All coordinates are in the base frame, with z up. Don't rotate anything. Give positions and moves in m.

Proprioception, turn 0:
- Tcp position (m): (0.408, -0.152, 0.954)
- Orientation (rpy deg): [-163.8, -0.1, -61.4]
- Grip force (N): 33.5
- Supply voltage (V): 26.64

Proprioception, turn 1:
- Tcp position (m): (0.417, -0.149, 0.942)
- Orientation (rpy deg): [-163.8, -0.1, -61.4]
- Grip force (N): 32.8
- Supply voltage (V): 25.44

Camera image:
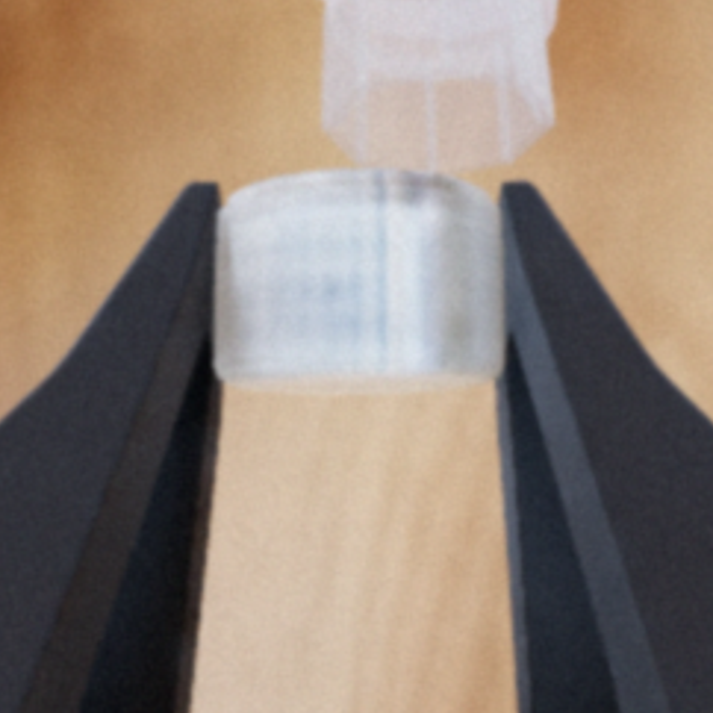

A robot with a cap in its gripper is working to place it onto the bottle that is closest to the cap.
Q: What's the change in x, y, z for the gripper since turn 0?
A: (0.009, 0.003, -0.012)
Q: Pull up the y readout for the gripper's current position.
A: -0.149
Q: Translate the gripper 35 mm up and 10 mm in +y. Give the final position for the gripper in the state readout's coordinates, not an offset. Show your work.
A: Now at (0.417, -0.149, 0.942)
Move by (0.000, 0.010, 0.035)
x: 0.417 + 0.000 = 0.417
y: -0.149 + 0.010 = -0.139
z: 0.942 + 0.035 = 0.977
=> (0.417, -0.139, 0.977)
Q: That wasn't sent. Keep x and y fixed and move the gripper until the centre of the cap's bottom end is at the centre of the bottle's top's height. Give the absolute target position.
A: (0.417, -0.149, 0.935)
